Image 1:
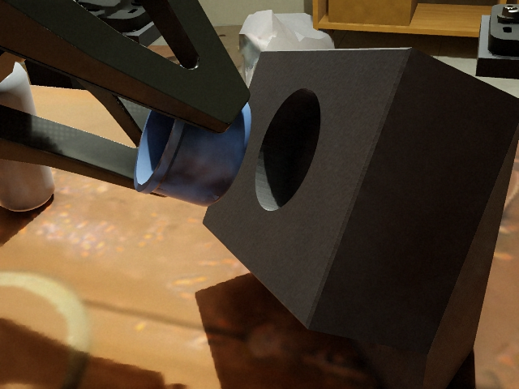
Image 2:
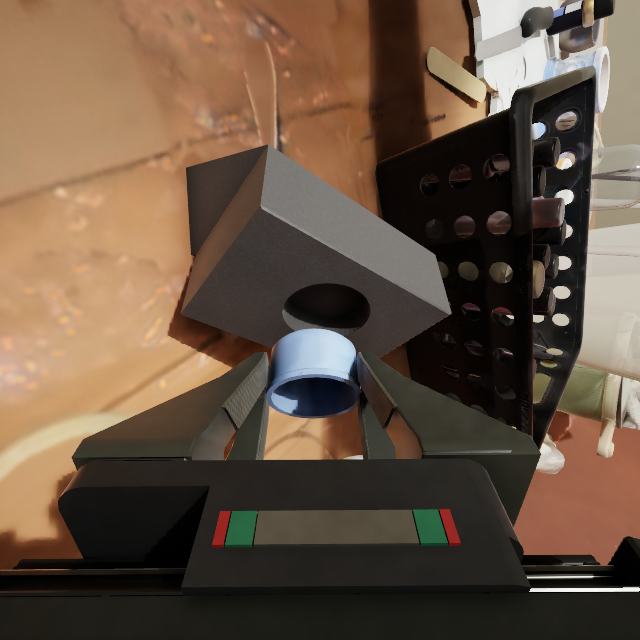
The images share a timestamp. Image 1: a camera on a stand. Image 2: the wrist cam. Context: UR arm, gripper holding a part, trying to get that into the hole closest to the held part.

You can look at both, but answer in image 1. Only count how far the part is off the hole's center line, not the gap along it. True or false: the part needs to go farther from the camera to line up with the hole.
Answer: False
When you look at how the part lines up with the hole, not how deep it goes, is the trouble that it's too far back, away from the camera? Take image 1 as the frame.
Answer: Yes
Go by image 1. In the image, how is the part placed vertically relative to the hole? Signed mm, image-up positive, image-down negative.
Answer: -5.9 mm
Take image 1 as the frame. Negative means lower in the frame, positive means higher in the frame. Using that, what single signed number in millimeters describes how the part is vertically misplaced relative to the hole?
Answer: -5.9 mm
